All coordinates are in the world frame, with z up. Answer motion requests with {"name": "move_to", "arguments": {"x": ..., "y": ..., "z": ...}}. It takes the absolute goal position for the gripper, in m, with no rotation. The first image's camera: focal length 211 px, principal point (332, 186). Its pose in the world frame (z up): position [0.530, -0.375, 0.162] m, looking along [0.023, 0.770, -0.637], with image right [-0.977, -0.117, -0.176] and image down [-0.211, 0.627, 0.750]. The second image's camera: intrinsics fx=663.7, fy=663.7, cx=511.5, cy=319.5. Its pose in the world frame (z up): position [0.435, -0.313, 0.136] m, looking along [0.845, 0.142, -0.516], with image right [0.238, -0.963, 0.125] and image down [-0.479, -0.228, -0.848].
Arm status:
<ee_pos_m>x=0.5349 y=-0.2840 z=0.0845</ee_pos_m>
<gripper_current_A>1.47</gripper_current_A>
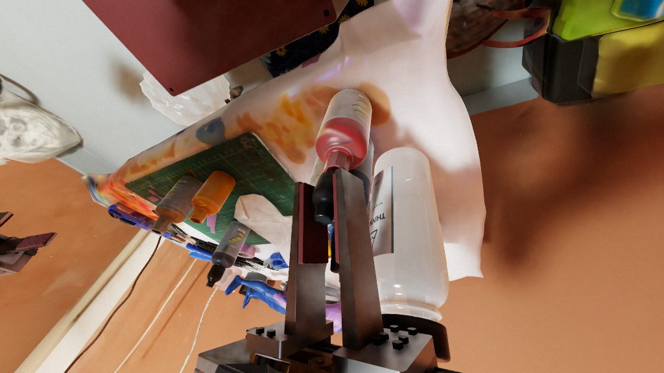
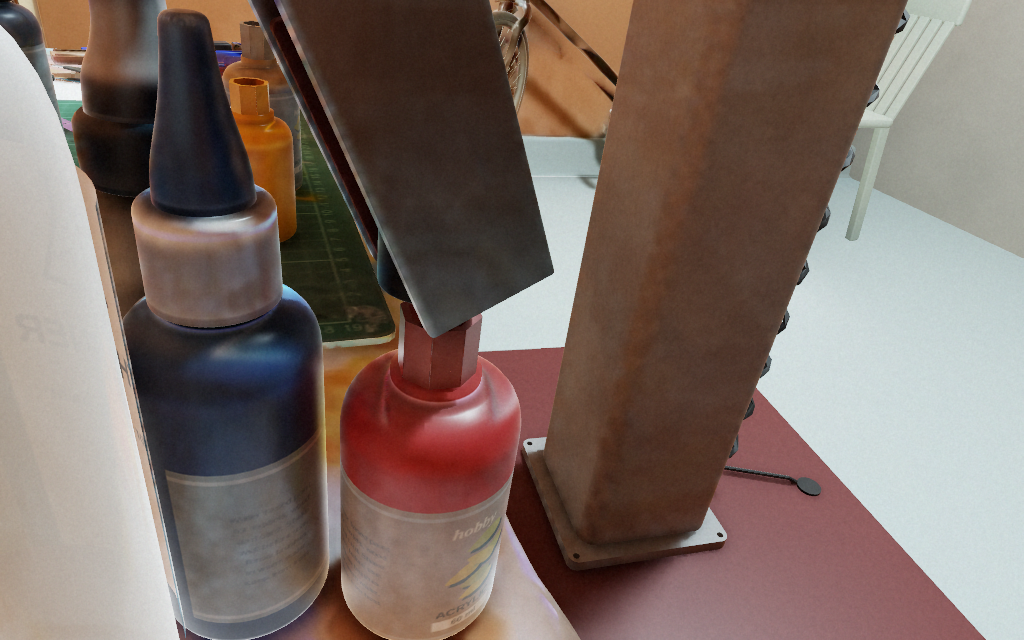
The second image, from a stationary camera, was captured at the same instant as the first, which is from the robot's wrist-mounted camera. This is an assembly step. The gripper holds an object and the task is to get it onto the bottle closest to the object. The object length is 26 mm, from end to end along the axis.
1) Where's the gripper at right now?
x=0.5349 y=-0.2840 z=0.0845
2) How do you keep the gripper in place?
{"name": "move_to", "arguments": {"x": 0.5349, "y": -0.2840, "z": 0.0845}}
